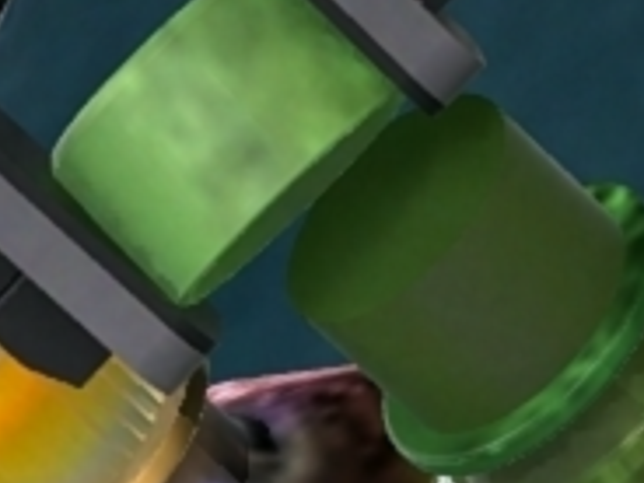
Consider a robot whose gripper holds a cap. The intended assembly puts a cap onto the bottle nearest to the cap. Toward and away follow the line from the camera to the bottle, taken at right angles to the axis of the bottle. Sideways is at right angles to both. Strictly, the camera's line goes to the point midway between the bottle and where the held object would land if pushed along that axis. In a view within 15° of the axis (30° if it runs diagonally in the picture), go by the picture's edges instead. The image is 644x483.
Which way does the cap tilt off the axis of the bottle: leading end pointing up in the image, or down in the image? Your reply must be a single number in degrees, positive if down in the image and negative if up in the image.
3
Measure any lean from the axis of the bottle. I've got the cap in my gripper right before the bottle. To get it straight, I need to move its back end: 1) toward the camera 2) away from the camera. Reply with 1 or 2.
1
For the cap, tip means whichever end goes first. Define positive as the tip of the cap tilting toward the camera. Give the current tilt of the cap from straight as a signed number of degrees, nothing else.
33
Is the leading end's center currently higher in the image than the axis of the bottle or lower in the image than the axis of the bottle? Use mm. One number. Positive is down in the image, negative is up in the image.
5.5
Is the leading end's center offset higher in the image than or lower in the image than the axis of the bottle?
lower
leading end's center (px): [296, 198]
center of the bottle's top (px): [394, 206]
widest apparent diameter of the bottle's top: 287 px
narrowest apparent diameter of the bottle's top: 135 px
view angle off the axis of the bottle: 62°
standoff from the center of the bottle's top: 8.2 mm
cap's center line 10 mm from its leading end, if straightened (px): [222, 131]
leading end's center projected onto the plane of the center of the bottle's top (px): [355, 253]
